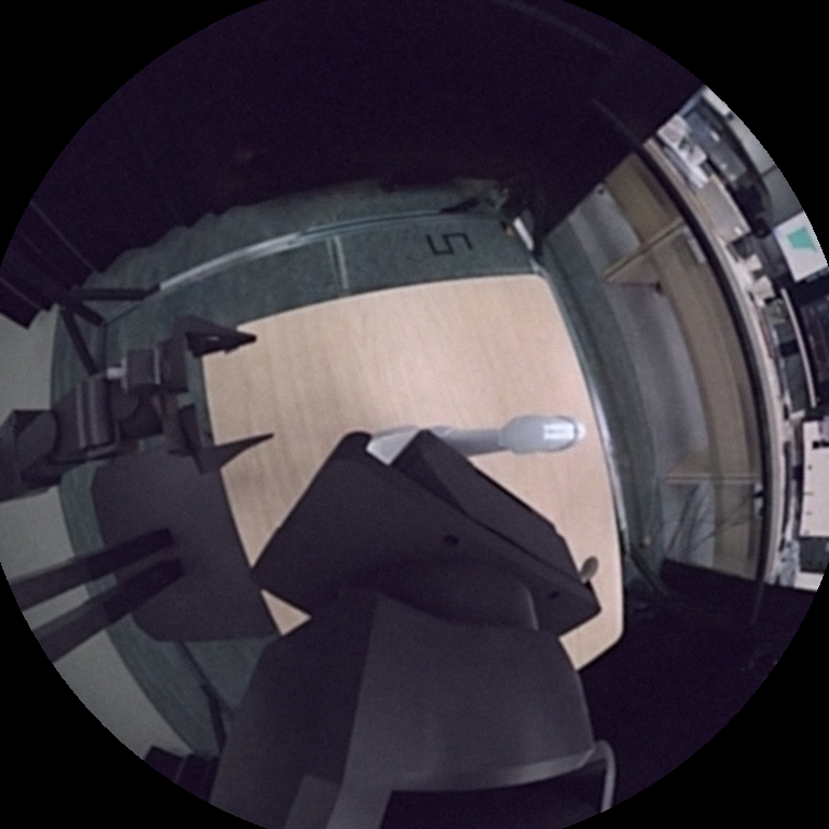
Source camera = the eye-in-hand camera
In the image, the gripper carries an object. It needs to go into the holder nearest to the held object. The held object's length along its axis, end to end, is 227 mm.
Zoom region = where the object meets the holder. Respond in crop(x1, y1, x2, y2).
crop(290, 390, 450, 550)
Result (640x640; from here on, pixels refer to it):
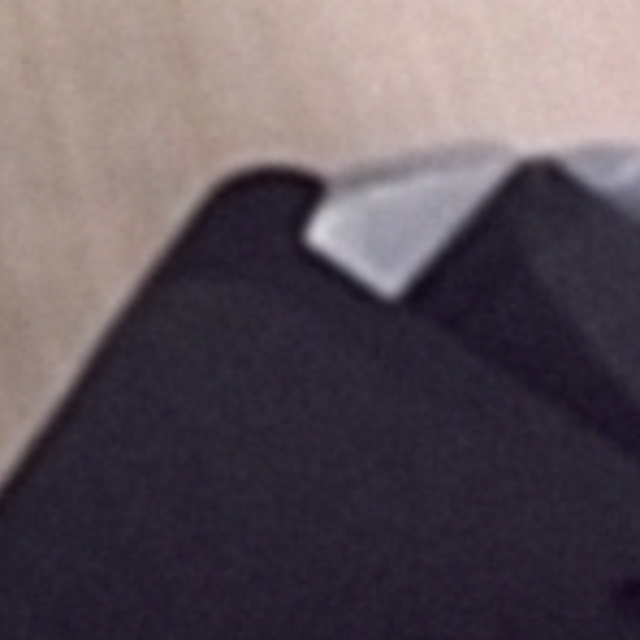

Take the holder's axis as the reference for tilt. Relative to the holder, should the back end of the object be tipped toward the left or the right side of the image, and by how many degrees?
Toward the left side, 5.8 degrees

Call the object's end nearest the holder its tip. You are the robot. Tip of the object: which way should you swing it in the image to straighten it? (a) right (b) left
a

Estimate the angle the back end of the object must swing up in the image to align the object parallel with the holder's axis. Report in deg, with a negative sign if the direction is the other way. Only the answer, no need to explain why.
0.0

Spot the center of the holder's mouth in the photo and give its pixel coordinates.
(419, 237)

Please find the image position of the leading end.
(409, 238)

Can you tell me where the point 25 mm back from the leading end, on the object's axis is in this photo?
(434, 236)

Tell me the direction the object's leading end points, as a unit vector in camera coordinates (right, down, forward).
[-0.29, 0.13, 0.95]

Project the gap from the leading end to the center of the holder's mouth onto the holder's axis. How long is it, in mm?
Hard to tell when looking along the axis: probably 0 to 20 mm. A look from the side would settle it.

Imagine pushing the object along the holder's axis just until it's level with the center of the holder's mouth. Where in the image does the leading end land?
(408, 238)

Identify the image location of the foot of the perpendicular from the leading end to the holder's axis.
(420, 237)
